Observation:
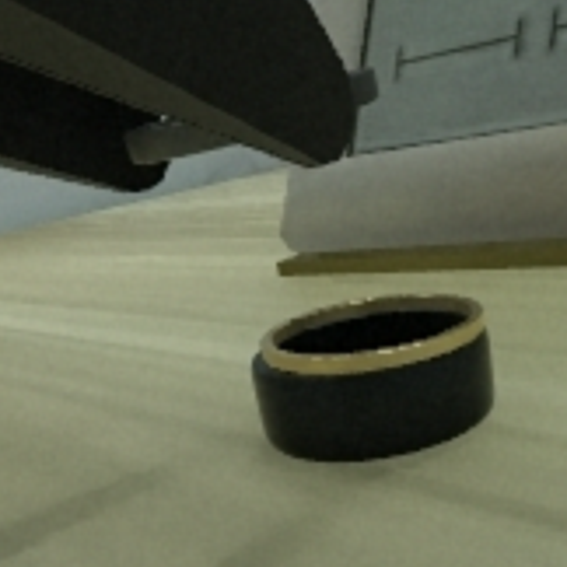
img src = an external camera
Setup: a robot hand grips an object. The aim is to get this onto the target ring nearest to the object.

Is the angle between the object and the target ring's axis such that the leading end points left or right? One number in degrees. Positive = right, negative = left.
5
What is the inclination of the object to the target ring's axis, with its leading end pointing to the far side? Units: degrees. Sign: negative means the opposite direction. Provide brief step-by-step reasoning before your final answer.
If it were straight, the object would be seen about 90° from end-on
It's seen about 86° from end-on
Its top leans 90 - 86 = 4° to the near side, so its leading end points to the far side
=> 4
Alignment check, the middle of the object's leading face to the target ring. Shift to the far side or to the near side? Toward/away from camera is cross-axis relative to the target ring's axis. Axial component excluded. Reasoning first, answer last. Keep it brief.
Leading end at (257,129), target ring at (370,320)
Gap along the axis ≈ 18.5 mm
Pushed straight on, it lands at (300,343)
Its miss has a component of 9.8 px to the near side
Scale that way ≈ 2.66 px/mm
Offset = 9.8 / 2.66 = 3.7 mm
=> far side
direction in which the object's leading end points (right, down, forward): [0.24, 0.88, 0.41]
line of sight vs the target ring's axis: 76°
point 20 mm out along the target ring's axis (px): (332,97)
